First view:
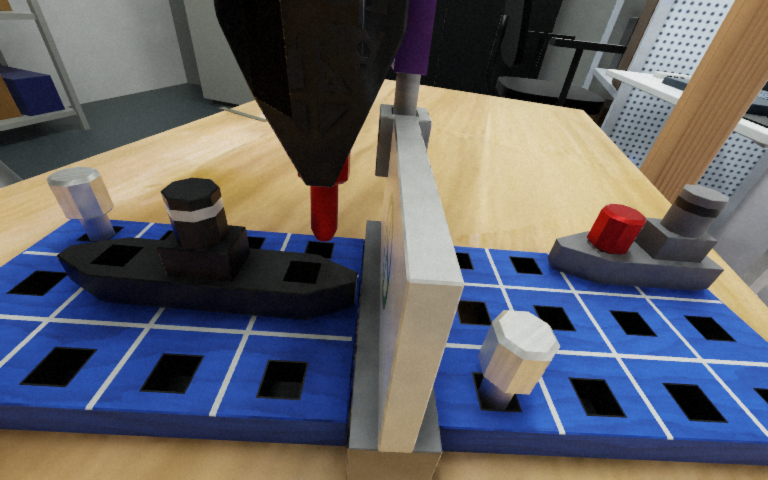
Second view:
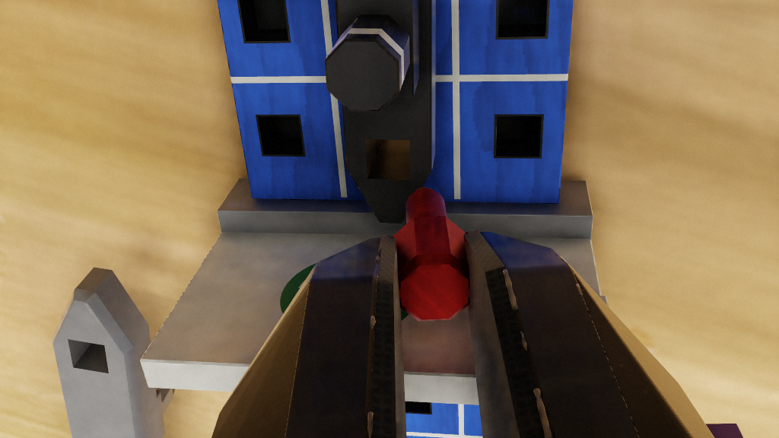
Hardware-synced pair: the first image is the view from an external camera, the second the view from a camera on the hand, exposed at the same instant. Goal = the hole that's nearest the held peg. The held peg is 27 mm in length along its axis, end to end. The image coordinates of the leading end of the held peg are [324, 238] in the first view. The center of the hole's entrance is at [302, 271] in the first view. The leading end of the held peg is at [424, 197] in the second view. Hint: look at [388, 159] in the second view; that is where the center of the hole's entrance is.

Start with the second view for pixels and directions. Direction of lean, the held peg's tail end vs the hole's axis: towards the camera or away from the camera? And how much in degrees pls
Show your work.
If it were straight, the held peg would be seen about 30° from end-on
It's seen about 28° from end-on
Its tail end leans 30 - 28 = 2° towards the camera, so its leading end points away from the camera
Answer: Towards, 2 degrees

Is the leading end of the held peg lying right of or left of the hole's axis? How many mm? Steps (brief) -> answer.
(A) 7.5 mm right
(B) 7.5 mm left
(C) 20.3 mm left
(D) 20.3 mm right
Leading end at [424, 197], hole at [388, 159]
Gap along the axis ≈ 5.6 mm
Pushed straight in, it lands at [427, 181]
Its miss has a component of 43.6 px right
Scale that way ≈ 5.79 px/mm
Offset = 43.6 / 5.79 = 7.5 mm
Answer: A

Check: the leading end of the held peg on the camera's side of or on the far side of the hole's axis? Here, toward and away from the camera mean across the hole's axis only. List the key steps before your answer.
The second view: leading end at [424, 197], hole at [388, 159]
The first view: leading end at [324, 238], hole at [302, 271]
Let g be the gap along the axis, d the offset away from the second view's camera, and s the offset to the right in the second view
s ≈ 7.5 mm
In the second view it looks 4.1 mm out along the axis: 0.46 g + 0.89 d - 0.06 s = 4.1
In the first view it looks 7.8 mm out along the axis: 0.76 g - 0.32 d + 0.57 s = 7.8
Solving: g = 5.6 mm, d = 2.2 mm
Answer: Far side
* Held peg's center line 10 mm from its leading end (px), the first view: [324, 200]
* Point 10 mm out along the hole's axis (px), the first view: [300, 237]
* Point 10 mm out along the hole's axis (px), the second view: [379, 187]
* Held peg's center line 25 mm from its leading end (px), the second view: [433, 284]
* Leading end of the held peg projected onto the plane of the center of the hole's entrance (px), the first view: [324, 256]

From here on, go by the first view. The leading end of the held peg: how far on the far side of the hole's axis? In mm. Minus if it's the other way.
+5.7
